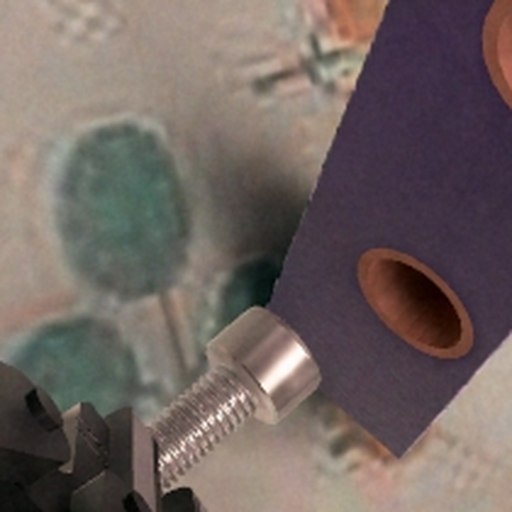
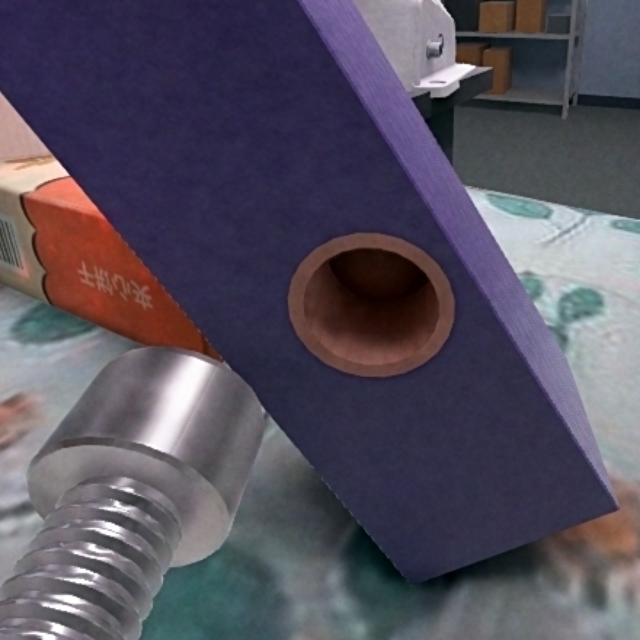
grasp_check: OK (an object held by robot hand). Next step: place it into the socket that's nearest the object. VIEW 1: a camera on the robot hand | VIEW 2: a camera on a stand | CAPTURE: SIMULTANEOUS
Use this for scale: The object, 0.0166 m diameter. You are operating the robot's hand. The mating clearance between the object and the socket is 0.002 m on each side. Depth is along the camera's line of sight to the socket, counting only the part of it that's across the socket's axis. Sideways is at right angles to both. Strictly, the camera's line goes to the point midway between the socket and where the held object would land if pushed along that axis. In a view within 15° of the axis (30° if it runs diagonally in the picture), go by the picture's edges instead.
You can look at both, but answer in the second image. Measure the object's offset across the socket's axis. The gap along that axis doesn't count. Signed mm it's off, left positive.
16.7 mm

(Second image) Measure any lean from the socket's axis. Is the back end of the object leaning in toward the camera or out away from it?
away

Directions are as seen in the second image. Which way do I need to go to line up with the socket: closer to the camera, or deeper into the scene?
Deeper into the scene.

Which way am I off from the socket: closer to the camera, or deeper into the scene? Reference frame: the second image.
Closer to the camera.

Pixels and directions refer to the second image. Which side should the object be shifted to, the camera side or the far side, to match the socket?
The far side, 1.6 mm.
